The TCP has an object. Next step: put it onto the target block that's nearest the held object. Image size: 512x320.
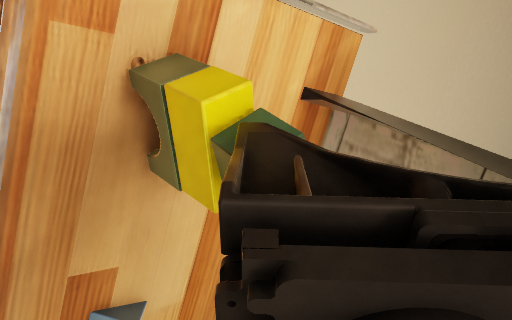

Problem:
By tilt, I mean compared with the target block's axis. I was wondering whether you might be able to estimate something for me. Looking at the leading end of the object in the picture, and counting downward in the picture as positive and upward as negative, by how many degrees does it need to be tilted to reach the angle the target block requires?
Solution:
+6°
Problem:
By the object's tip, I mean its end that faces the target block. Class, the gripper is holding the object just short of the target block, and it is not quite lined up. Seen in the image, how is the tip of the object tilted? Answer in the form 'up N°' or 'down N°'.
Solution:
up 6°
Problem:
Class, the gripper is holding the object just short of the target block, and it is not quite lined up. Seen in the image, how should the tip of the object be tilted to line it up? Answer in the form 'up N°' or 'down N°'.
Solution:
down 6°
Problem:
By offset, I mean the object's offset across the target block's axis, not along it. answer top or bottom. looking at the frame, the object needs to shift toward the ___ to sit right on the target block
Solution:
bottom
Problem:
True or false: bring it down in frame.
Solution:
True
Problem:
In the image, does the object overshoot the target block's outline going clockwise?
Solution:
No.
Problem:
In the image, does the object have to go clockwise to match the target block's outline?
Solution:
Yes.
